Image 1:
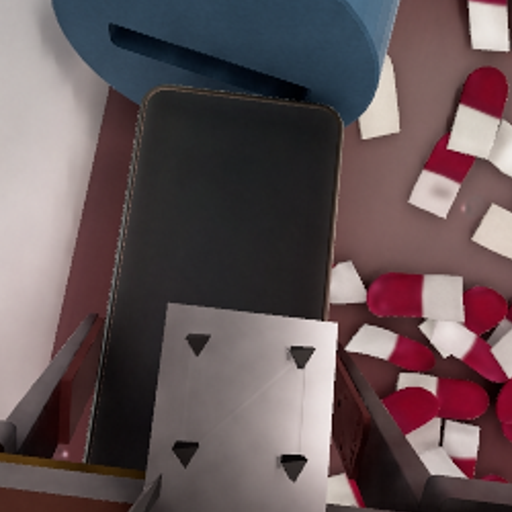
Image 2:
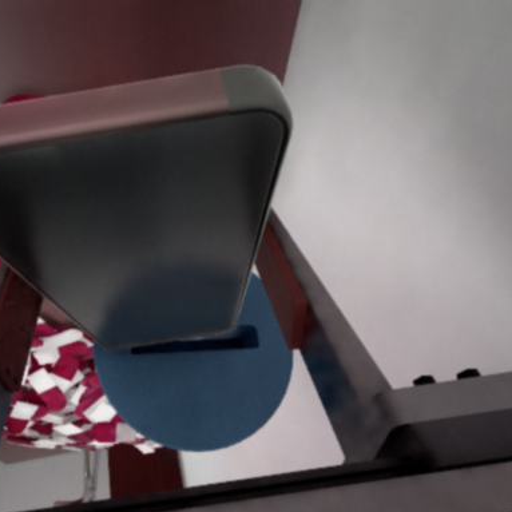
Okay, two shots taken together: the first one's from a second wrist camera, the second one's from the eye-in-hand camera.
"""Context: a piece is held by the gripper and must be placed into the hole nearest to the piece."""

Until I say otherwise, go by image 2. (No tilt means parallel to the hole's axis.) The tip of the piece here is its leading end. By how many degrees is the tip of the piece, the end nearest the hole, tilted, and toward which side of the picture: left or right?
10° to the right
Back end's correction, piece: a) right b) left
a
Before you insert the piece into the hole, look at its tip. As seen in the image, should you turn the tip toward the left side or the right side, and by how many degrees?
The left side, 10 degrees
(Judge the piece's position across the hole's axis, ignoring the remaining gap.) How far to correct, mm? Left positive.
-17 mm
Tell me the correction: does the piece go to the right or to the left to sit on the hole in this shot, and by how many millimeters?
To the right, 17 millimeters
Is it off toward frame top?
Yes
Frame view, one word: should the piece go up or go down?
down
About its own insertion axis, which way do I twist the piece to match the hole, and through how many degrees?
Clockwise, through 4 degrees.
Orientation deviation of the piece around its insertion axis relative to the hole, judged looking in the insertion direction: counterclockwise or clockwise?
counterclockwise
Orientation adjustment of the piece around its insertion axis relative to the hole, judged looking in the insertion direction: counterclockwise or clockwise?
clockwise
